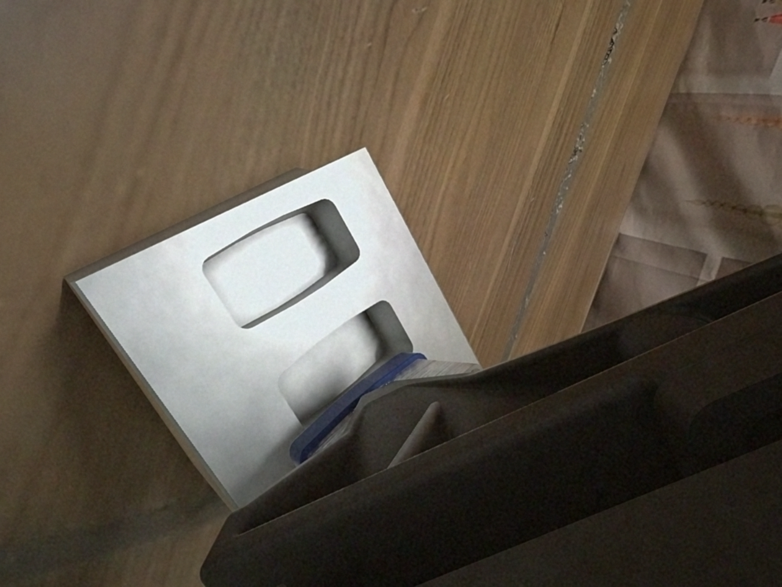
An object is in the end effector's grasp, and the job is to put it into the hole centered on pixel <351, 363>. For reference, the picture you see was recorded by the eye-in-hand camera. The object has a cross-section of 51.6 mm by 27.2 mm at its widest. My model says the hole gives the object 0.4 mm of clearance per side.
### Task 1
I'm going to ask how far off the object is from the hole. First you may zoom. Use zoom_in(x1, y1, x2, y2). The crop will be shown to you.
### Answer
zoom_in(100, 197, 490, 587)
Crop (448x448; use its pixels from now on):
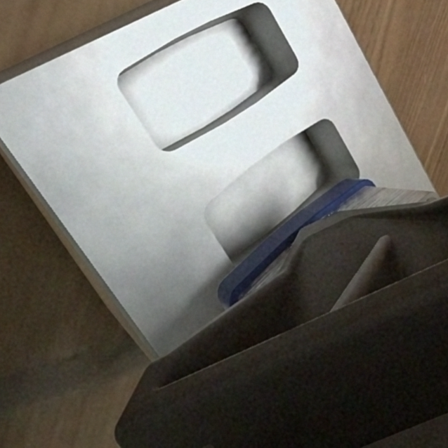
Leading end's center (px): (305, 259)
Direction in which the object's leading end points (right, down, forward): [-0.52, 0.08, 0.85]
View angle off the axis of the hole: 27°
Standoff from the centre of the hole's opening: 12 mm
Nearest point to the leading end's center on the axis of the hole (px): (308, 193)
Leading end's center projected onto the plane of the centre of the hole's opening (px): (286, 253)

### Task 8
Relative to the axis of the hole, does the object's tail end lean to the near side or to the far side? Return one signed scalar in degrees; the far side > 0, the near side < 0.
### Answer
-1

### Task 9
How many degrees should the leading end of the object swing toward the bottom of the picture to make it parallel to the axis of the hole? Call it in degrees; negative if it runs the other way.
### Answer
1

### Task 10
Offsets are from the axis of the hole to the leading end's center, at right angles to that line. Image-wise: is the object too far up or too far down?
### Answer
Too far down

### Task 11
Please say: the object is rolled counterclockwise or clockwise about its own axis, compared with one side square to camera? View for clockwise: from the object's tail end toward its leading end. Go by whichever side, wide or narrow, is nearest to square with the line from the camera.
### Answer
Clockwise

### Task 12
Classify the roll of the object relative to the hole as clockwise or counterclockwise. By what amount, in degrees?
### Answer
0°
